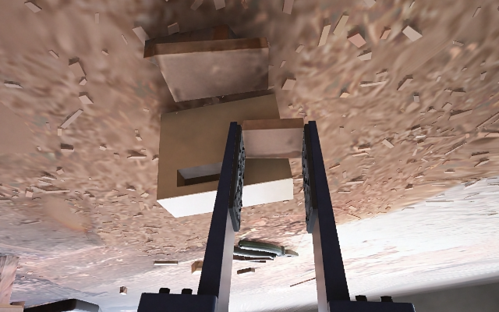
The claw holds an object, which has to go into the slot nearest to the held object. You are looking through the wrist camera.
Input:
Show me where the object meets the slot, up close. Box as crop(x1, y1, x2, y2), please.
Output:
crop(150, 2, 460, 312)
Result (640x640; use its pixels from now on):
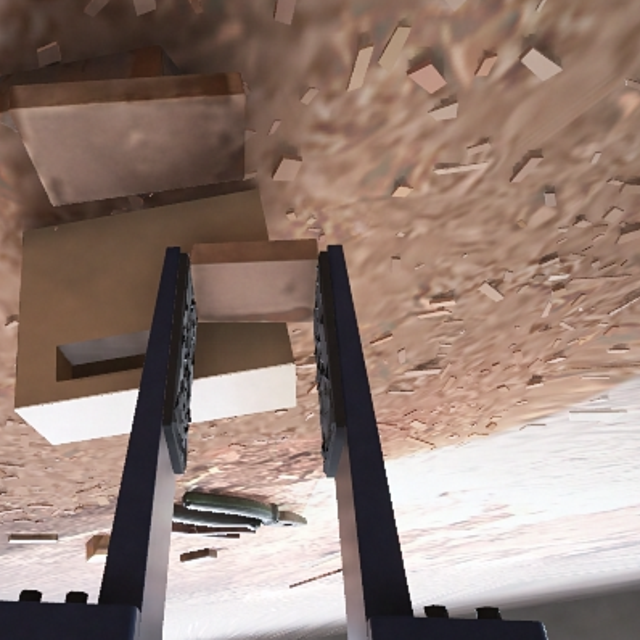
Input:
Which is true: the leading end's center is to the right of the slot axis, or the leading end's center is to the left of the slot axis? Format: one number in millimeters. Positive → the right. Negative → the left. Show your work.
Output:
Leading end at (255, 313), slot at (117, 353)
Gap along the axis ≈ 5.7 mm
Pushed straight in, it lands at (256, 323)
Its miss has a component of 141.1 px to the right
Scale that way ≈ 3.39 px/mm
Offset = 141.1 / 3.39 = 41.6 mm
Answer: 41.6
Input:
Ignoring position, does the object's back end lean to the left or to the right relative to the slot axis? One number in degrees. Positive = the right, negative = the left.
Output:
4
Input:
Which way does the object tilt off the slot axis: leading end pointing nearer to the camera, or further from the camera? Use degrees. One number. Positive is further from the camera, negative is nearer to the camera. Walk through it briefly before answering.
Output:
If it were straight, the object would be seen about 30° from end-on
It's seen about 43° from end-on
Its back end leans 43 - 30 = 13° further from the camera, so its leading end points nearer to the camera
Answer: -13
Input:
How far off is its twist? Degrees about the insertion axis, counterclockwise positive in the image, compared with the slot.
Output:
-10
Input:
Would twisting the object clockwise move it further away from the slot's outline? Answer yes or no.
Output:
Yes
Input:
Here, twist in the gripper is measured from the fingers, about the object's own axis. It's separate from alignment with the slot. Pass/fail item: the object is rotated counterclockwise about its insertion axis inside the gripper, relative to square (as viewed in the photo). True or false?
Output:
False
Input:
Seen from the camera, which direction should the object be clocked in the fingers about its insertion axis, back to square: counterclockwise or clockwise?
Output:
counterclockwise
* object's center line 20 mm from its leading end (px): (249, 262)
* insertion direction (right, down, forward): [0.14, 0.49, 0.86]
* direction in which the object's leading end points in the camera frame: [0.14, 0.67, 0.73]
